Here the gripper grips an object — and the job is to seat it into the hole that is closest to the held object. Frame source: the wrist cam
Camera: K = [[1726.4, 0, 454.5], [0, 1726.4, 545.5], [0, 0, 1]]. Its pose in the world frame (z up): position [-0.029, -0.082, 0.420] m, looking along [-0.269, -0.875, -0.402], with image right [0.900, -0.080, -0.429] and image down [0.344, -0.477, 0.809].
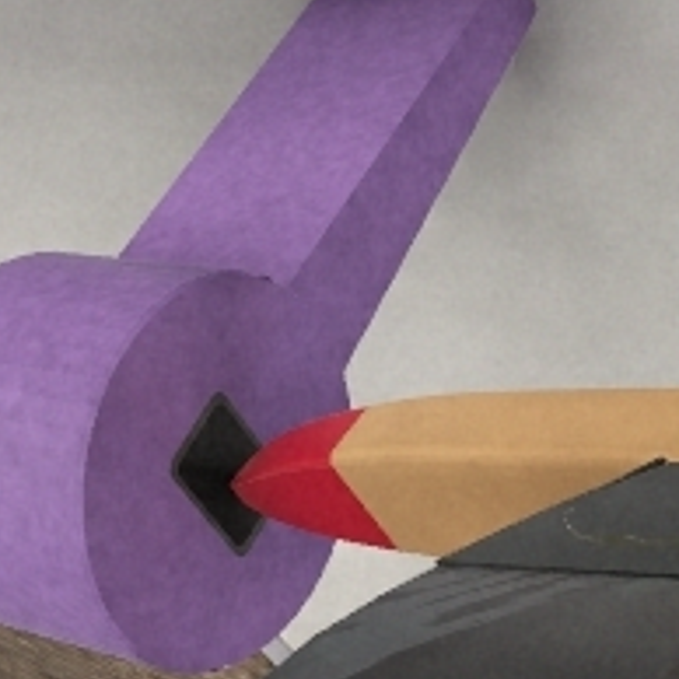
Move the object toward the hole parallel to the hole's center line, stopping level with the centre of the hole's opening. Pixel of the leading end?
[229, 476]
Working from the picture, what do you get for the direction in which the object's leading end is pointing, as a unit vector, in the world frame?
[-0.80, -0.59, -0.04]
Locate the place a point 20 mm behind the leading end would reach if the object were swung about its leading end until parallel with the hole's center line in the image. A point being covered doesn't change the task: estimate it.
[430, 515]
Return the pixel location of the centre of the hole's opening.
[230, 476]
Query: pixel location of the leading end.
[250, 480]
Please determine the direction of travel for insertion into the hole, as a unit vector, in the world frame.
[-0.94, -0.33, 0.00]
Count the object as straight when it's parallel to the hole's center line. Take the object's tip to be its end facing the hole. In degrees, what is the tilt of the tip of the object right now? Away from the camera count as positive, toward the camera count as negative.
+16°
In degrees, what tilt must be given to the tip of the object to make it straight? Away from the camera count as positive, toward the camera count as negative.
-16°
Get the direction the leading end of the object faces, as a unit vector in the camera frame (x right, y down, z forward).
[-0.66, -0.02, 0.75]
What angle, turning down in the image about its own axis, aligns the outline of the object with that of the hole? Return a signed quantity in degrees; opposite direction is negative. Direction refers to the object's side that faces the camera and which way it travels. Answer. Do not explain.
7
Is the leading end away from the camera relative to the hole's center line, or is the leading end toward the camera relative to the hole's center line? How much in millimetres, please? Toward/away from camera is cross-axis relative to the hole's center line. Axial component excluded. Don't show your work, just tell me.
toward, 0.1 mm
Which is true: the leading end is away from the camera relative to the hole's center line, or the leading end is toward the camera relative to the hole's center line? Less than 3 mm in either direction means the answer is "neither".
neither
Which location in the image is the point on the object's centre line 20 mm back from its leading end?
[389, 479]
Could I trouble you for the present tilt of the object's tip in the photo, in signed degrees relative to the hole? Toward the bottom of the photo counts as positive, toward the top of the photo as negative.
+6°
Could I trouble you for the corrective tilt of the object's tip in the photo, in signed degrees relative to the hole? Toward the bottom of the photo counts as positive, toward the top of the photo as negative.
-6°
